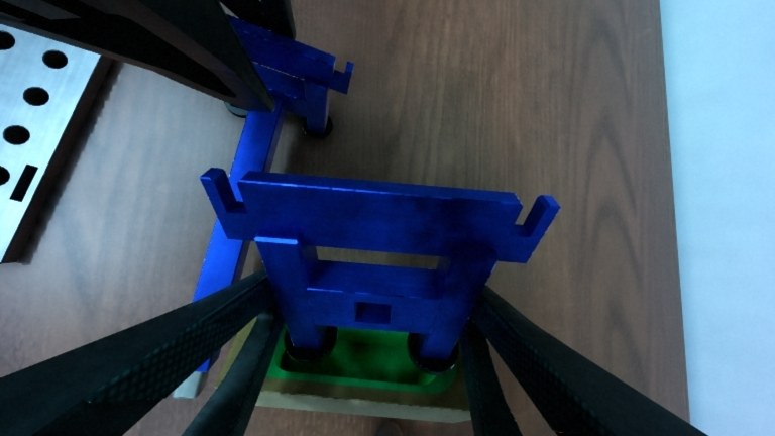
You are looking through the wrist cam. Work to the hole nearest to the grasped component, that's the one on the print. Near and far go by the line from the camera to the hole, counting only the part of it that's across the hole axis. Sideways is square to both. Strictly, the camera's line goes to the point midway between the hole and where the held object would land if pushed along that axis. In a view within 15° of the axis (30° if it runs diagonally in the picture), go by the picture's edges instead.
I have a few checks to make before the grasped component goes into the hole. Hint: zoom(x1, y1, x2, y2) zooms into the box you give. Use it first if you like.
zoom(200, 96, 540, 436)
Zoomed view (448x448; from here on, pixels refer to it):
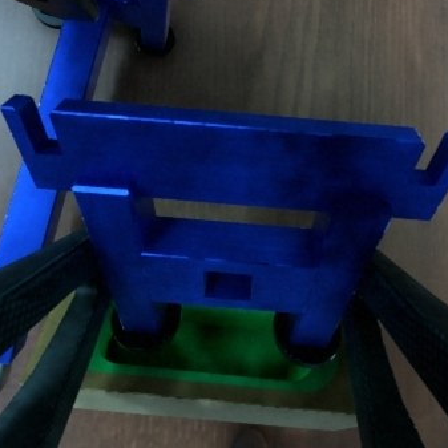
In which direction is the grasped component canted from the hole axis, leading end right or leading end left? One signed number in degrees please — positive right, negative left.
10
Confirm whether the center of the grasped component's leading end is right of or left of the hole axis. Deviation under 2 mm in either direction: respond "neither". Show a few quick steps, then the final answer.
Leading end at (226, 325), hole at (210, 330)
Gap along the axis ≈ 6.8 mm
Pushed straight in, it lands at (224, 331)
Its miss has a component of 13.1 px right
Scale that way ≈ 2.93 px/mm
Offset = 13.1 / 2.93 = 4.5 mm
So: Right
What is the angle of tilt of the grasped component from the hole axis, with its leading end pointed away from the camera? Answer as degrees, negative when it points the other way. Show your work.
Leading end at (226, 325)
50 mm back along its center line: (232, 227)
If it were straight, that would be at (259, 258)
The difference has a component of 19.0 px away from the camera
At about 3.88 px/mm, that's 19.0 / 3.88 = 4.9 mm
Its tail end leans asin(4.9 / 50) = 6° that way, so its leading end points toward the camera
So: -6
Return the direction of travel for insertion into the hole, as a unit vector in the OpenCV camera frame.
[-0.19, 0.65, 0.73]
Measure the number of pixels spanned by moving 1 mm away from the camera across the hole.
3.1
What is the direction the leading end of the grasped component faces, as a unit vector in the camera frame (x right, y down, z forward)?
[-0.07, 0.77, 0.63]
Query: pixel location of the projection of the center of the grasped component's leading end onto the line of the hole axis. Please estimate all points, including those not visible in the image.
(212, 324)
